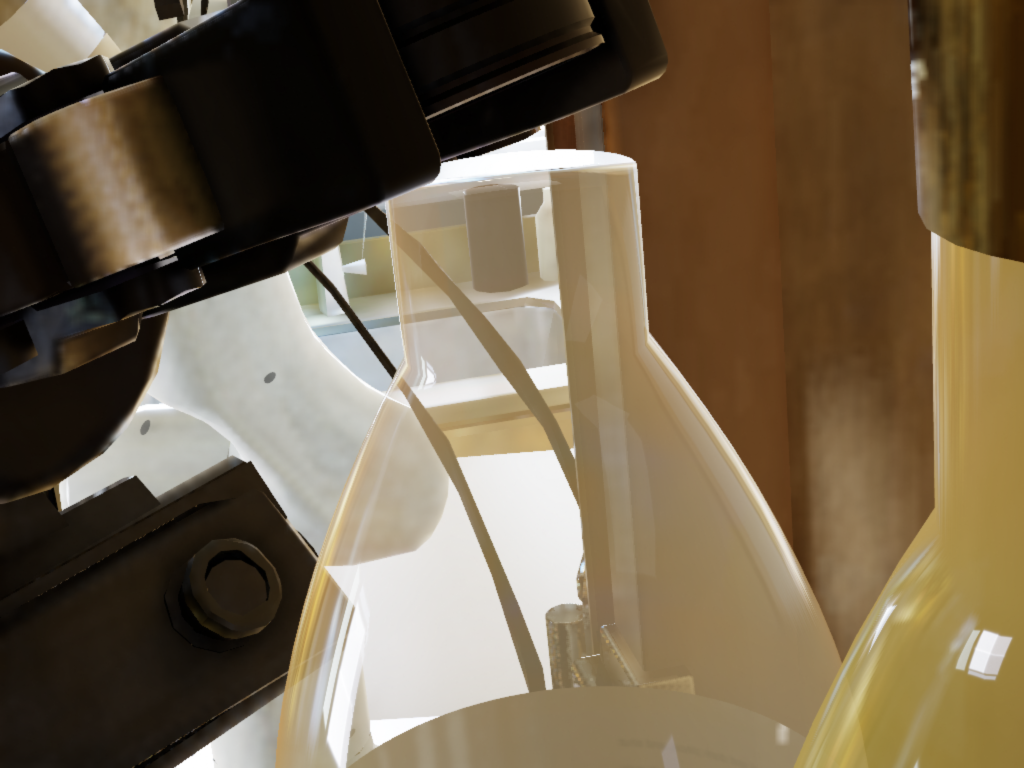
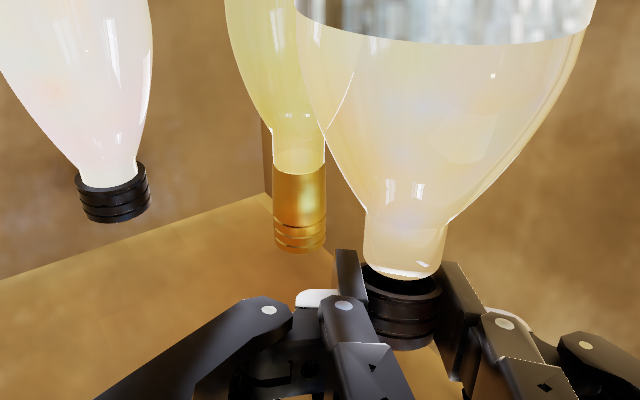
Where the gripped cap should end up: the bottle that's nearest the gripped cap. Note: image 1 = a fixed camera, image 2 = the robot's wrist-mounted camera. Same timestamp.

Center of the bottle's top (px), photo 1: (509, 175)
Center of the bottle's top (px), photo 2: (401, 253)
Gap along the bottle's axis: 7.1 mm
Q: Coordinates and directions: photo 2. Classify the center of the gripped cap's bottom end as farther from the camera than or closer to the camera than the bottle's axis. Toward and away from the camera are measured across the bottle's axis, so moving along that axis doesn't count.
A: Closer
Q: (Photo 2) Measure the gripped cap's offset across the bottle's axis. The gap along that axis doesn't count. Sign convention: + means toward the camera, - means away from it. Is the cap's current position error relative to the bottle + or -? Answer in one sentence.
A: The error is +.
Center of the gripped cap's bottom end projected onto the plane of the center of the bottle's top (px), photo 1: (473, 175)
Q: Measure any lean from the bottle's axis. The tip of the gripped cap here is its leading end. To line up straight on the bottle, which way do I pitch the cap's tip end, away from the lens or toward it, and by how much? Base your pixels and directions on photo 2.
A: Toward the lens, 20°
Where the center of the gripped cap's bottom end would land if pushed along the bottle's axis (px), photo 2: (399, 261)
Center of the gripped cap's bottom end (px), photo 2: (397, 277)
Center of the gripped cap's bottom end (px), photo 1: (466, 104)
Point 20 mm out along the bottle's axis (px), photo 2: (395, 298)
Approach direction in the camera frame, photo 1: [0.10, 0.94, 0.32]
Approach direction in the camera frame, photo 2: [0.01, -0.83, -0.55]
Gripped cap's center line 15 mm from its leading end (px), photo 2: (390, 319)
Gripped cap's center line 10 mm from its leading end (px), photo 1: (425, 9)
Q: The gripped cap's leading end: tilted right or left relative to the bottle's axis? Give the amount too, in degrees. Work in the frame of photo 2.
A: Right, 2°
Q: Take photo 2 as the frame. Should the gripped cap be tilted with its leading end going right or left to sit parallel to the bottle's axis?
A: Left
